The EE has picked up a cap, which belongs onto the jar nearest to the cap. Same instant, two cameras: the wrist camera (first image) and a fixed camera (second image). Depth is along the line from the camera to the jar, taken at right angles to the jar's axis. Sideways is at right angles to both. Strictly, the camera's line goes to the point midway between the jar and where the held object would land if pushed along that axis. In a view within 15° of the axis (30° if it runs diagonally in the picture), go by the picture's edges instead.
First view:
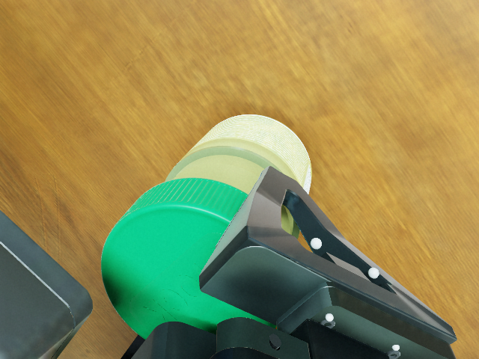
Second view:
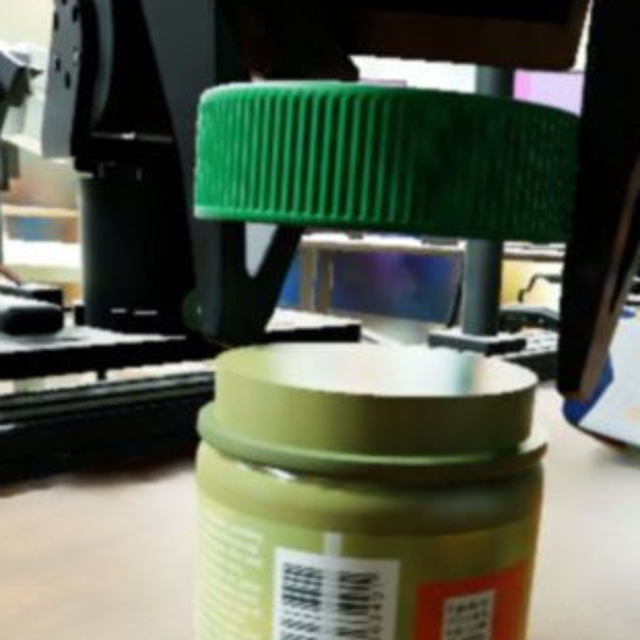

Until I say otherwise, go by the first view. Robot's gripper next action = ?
It's lined up and straight, so slide it straight on.
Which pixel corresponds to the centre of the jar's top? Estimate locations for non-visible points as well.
(221, 227)
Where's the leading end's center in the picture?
(204, 257)
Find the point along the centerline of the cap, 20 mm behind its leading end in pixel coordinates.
(187, 289)
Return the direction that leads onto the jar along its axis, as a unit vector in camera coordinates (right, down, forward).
[0.23, -0.38, 0.89]
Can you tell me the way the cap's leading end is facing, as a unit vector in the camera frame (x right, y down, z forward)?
[0.22, -0.40, 0.89]
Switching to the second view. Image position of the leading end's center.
(384, 230)
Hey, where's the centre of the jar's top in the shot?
(376, 365)
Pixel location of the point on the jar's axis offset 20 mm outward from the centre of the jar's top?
(383, 254)
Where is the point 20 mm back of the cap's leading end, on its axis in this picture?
(394, 109)
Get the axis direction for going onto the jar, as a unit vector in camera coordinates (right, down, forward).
[-0.05, 0.95, 0.32]
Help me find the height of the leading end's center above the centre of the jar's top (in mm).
24.0 mm
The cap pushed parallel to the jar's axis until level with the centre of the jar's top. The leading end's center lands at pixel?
(376, 365)
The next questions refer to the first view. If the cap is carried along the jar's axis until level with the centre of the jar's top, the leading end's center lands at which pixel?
(221, 227)
